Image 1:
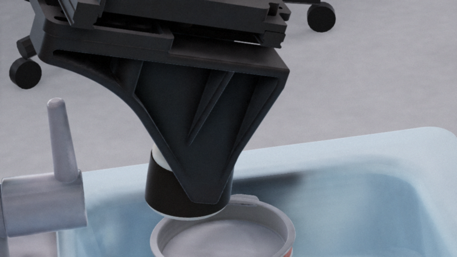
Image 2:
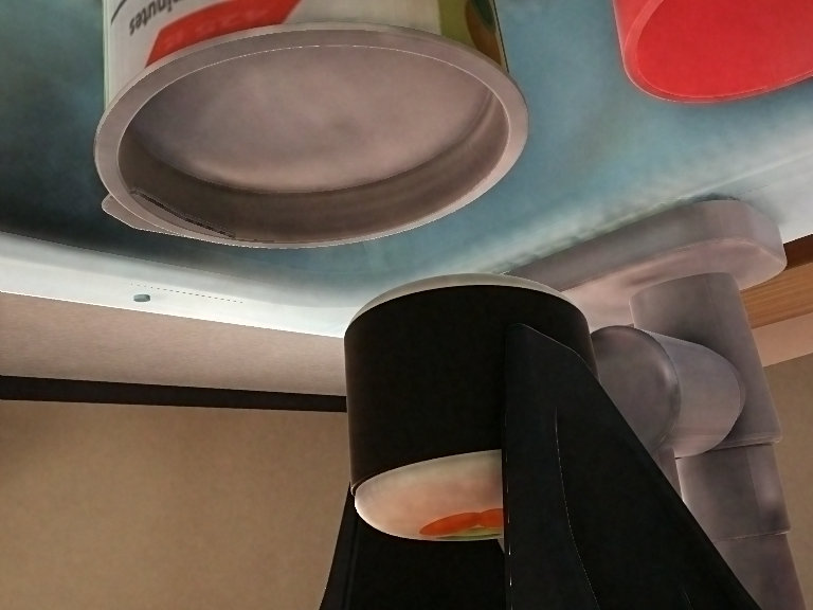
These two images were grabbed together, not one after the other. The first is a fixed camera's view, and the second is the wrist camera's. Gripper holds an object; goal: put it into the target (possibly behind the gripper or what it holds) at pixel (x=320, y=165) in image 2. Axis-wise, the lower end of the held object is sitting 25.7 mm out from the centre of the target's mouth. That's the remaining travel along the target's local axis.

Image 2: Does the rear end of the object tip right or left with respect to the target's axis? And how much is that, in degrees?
left, 2°

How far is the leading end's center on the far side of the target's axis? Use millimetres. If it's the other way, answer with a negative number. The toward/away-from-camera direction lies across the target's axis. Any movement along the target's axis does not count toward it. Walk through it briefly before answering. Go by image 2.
Image 2: leading end at (464, 311), target at (320, 165)
Image 1: leading end at (186, 204), target at (222, 235)
Let g be the gap along the axis, d the offset away from image 2's camera, and s the offset to the right in image 2
s ≈ 19.3 mm
In image 2 it looks 24.1 mm out along the axis: 0.88 g + 0.47 d - 0.04 s = 24.1
In image 1 it looks -14.8 mm across the axis (right is positive): -0.83 d - 0.56 s = -14.8
Solving: g = 25.7 mm, d = 4.8 mm
Final answer: 4.8

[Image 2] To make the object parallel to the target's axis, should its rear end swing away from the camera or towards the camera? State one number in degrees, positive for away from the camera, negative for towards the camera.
11

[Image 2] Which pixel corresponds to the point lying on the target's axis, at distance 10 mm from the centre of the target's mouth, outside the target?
(327, 223)

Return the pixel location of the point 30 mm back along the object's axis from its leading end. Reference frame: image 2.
(492, 505)

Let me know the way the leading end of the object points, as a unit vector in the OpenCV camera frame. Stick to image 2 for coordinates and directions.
[-0.09, -0.88, 0.46]

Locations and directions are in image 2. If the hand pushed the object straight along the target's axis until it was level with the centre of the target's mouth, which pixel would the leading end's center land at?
(440, 163)

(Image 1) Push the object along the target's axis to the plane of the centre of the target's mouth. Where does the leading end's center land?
(191, 253)
